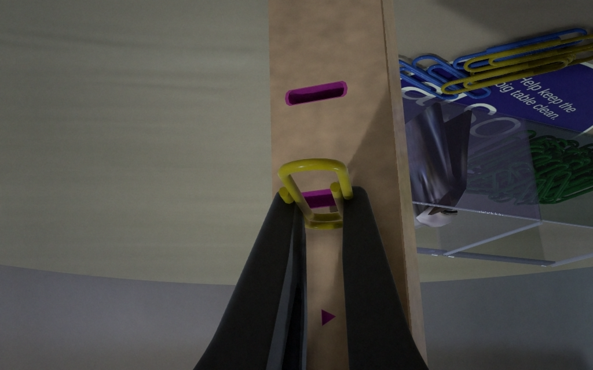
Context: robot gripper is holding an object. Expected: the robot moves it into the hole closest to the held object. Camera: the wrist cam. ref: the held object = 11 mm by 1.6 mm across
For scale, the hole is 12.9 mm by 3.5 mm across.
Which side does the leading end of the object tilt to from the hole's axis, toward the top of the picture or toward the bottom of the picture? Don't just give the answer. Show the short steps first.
Leading end at [332, 225]
50 mm back along its center line: [302, 164]
If it were straight, that would be at [235, 132]
The difference has a component of 37.0 px toward the bottom of the picture
At about 7.16 px/mm, that's 37.0 / 7.16 = 5.2 mm
Its rear end leans asin(5.2 / 50) = 6° that way, so its leading end points toward the top of the picture
So: up
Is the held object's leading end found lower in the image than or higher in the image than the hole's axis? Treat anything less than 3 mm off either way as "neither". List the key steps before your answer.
Leading end at [332, 225], hole at [320, 198]
Gap along the axis ≈ 1.9 mm
Pushed straight in, it lands at [334, 228]
Its miss has a component of 30.6 px toward the bottom of the picture
Scale that way ≈ 4.66 px/mm
Offset = 30.6 / 4.66 = 6.6 mm
So: lower
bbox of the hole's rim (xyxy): [291, 187, 350, 209]
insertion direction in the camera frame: [0.30, 0.30, 0.90]
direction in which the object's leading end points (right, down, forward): [0.13, 0.22, 0.97]
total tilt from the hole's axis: 12°
